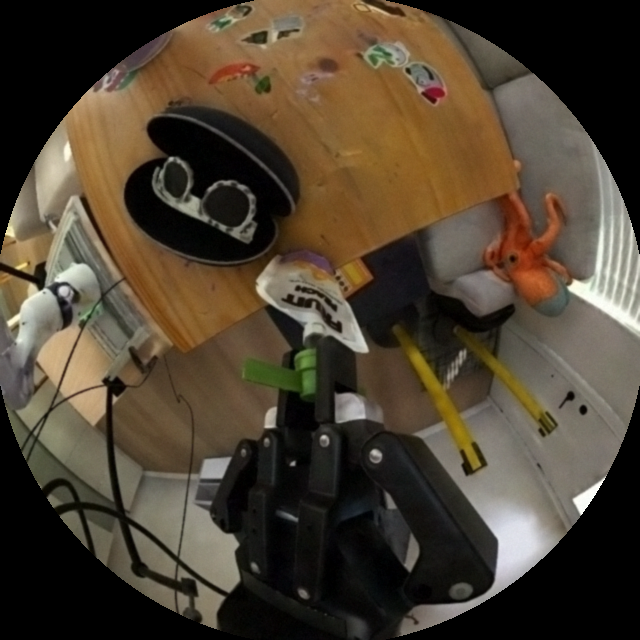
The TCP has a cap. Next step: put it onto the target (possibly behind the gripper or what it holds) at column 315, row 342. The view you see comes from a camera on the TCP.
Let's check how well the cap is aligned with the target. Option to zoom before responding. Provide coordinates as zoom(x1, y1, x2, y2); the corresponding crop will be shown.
zoom(260, 300, 360, 400)
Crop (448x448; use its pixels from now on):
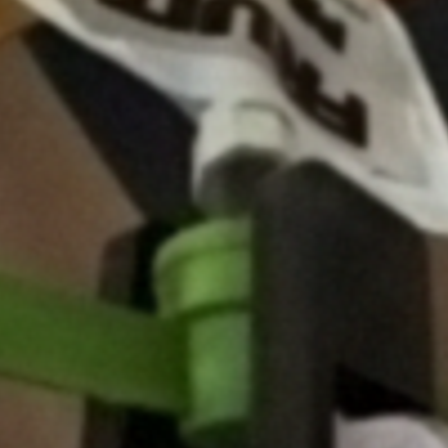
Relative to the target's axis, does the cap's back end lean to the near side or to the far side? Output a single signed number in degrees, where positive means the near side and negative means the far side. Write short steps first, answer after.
If it were straight, the cap would be seen about 37° from end-on
It's seen about 61° from end-on
Its back end leans 61 - 37 = 24° to the far side, so its leading end points to the near side
Final answer: -24
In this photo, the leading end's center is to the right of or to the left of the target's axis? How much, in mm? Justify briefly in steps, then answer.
Leading end at (240, 260), target at (250, 192)
Gap along the axis ≈ 9.2 mm
Pushed straight on, it lands at (236, 211)
Its miss has a component of 14.9 px left
Scale that way ≈ 8.94 px/mm
Offset = 14.9 / 8.94 = 1.7 mm
Final answer: 1.7 mm left
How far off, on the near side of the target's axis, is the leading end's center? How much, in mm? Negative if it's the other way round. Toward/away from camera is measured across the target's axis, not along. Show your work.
Leading end at (240, 260), target at (250, 192)
Gap along the axis ≈ 9.2 mm
Pushed straight on, it lands at (236, 211)
Its miss has a component of 18.4 px to the far side
Scale that way ≈ 7.46 px/mm
Offset = 18.4 / 7.46 = 2.5 mm
Final answer: -2.5
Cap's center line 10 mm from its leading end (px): (244, 347)
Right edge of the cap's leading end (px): (326, 254)
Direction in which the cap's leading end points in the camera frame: [-0.06, -0.78, 0.62]
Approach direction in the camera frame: [-0.07, -0.45, 0.89]
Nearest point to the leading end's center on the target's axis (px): (254, 239)
